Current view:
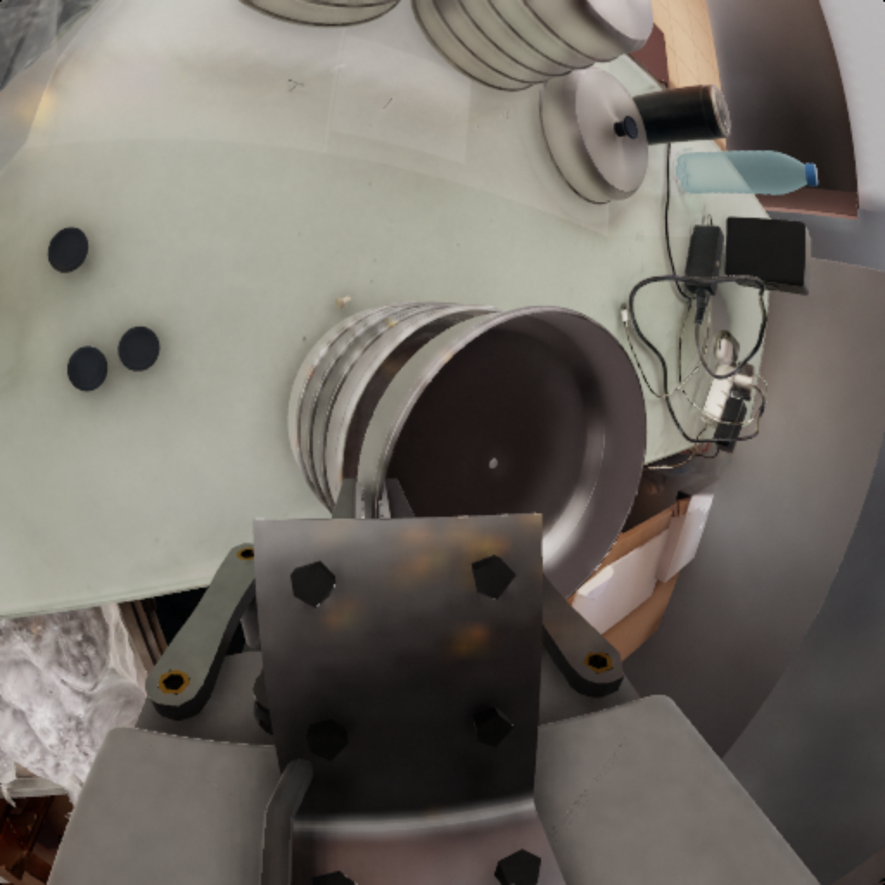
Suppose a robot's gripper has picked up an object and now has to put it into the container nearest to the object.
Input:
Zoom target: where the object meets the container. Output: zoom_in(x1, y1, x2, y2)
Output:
zoom_in(170, 200, 720, 750)
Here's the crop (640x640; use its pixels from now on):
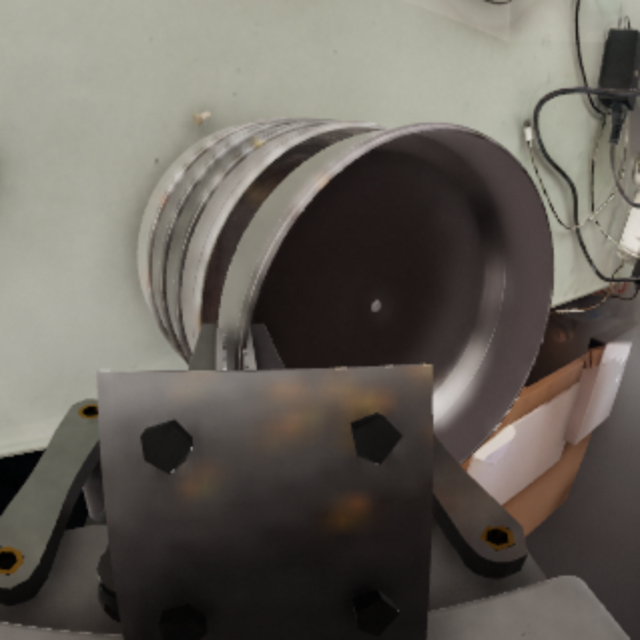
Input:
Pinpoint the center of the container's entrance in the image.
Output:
[351, 292]
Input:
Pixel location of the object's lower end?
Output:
[374, 305]
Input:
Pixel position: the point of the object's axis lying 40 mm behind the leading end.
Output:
[434, 336]
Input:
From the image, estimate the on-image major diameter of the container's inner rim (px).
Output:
319 px
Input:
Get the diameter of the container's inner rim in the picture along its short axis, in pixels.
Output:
238 px
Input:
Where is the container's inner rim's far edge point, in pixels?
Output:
[436, 332]
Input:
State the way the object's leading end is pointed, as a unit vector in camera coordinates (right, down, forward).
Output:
[-0.49, -0.26, 0.84]
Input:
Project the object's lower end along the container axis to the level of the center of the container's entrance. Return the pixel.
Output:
[347, 292]
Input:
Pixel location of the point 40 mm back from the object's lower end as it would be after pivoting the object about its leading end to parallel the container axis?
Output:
[442, 337]
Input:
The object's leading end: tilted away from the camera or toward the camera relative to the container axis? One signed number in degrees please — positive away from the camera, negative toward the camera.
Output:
7
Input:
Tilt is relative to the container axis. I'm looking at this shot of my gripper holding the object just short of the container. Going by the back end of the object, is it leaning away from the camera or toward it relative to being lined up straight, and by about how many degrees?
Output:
Toward the camera, 7°
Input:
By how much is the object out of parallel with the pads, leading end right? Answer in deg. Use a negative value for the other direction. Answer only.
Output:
-19
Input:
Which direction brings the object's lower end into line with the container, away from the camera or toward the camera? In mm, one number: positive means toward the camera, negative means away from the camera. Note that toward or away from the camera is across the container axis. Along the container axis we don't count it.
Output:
-2
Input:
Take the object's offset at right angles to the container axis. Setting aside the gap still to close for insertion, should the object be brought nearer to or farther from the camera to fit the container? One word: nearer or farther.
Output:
farther
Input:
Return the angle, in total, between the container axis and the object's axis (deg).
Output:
7 degrees
